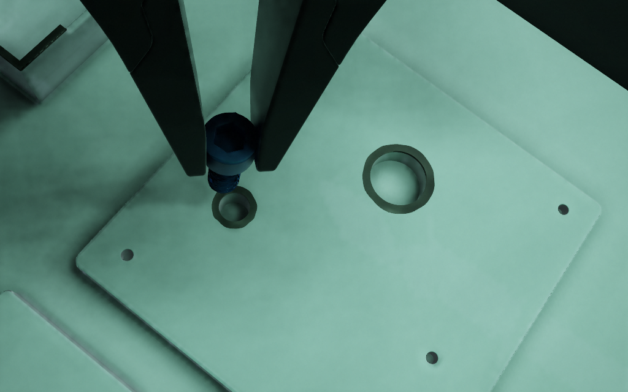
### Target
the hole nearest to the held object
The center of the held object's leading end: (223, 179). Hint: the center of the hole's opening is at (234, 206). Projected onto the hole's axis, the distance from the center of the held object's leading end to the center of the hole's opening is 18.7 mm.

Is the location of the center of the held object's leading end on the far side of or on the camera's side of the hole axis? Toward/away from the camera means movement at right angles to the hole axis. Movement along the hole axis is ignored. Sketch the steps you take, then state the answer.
Leading end at (223, 179), hole at (234, 206)
Gap along the axis ≈ 18.7 mm
Pushed straight in, it lands at (224, 201)
Its miss has a component of 5.1 px away from the camera
Scale that way ≈ 3.36 px/mm
Offset = 5.1 / 3.36 = 1.5 mm
=> far side
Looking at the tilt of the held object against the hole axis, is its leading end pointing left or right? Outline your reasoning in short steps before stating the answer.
Leading end at (223, 179)
20 mm back along its center line: (228, 150)
If it were straight, that would be at (221, 149)
The difference has a component of 6.4 px right
At about 4.43 px/mm, that's 6.4 / 4.43 = 1.4 mm
Its upper end leans asin(1.4 / 20) = 4° that way, so its leading end points left
=> left
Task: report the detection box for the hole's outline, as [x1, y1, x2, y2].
[218, 191, 249, 221]
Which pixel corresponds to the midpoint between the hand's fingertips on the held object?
(232, 158)
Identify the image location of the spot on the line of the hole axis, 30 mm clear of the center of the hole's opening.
(233, 168)
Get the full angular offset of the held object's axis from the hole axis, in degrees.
4
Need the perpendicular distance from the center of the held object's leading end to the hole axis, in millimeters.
3.1
